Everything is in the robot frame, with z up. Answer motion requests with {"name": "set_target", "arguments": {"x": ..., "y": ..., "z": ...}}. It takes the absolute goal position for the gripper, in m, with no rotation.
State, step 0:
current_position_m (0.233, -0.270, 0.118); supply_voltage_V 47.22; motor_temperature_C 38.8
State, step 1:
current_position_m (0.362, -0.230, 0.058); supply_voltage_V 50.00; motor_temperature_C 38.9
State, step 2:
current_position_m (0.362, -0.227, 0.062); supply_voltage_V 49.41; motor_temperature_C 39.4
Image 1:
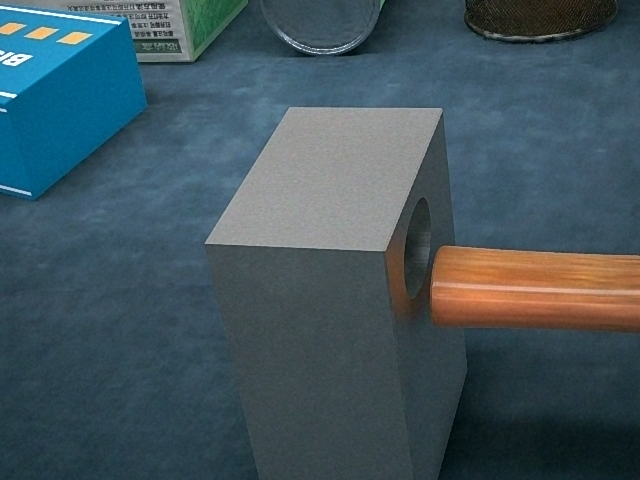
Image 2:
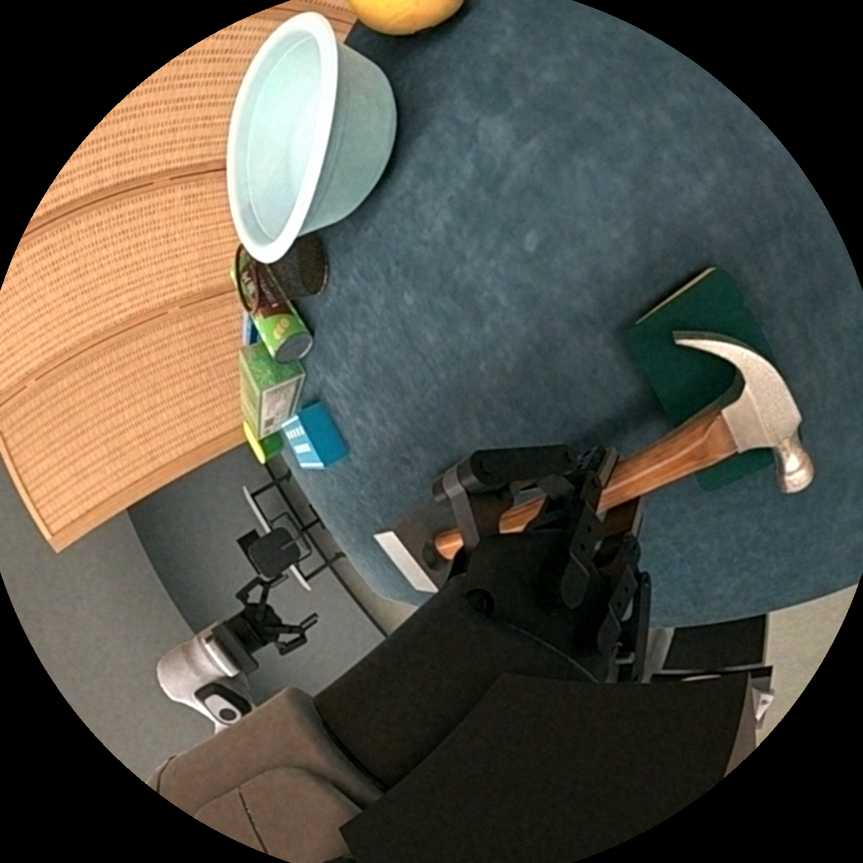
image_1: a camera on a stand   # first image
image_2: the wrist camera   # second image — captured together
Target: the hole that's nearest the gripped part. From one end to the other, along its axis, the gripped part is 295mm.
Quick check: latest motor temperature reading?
39.4 C

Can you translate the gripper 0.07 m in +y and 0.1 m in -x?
{"name": "set_target", "arguments": {"x": 0.262, "y": -0.157, "z": 0.062}}

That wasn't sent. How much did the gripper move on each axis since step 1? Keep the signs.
(0.000, 0.003, 0.004)
